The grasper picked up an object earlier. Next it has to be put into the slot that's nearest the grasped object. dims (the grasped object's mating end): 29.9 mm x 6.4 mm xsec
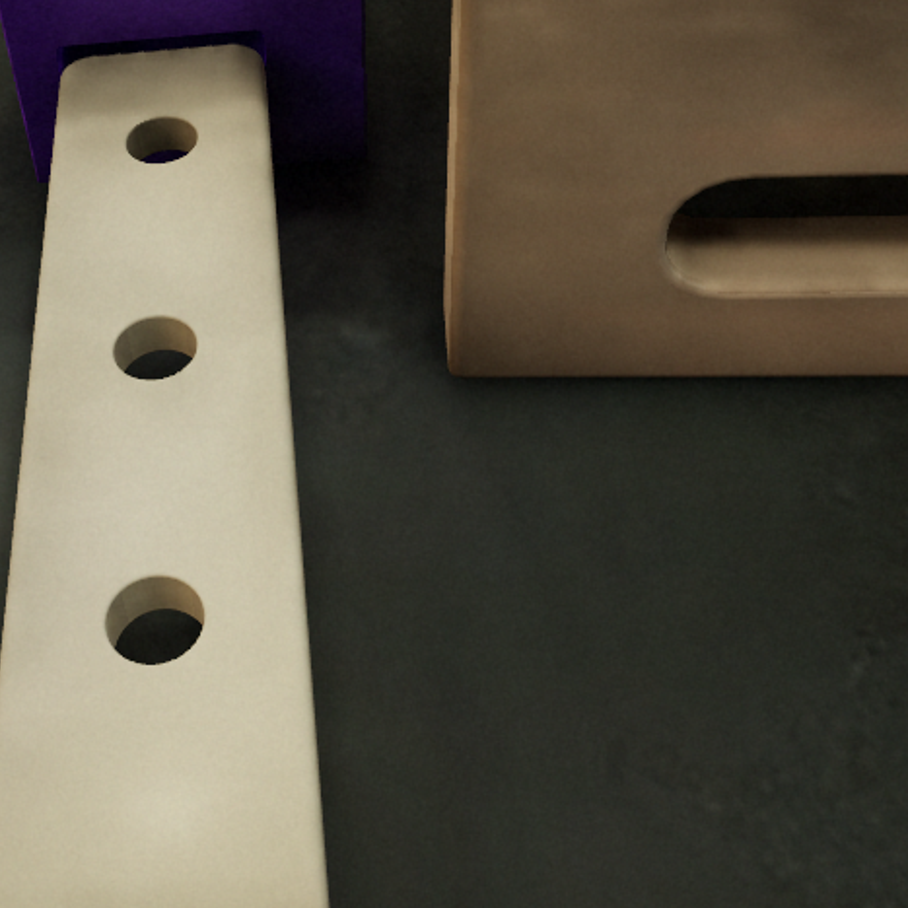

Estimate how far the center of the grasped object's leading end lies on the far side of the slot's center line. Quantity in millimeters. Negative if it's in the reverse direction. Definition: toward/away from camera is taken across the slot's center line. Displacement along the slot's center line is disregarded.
+0.3

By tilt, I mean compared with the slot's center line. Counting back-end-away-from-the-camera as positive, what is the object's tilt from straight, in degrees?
-3 degrees

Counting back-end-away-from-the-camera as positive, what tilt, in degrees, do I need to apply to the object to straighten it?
3 degrees

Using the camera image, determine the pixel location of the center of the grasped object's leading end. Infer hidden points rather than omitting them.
x=161, y=63

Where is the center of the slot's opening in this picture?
x=161, y=57

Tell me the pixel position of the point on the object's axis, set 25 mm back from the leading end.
x=159, y=174

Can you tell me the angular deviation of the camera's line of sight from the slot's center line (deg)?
40

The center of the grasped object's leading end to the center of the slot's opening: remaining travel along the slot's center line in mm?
1.0 mm

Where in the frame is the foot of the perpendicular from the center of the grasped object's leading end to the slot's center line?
x=161, y=61
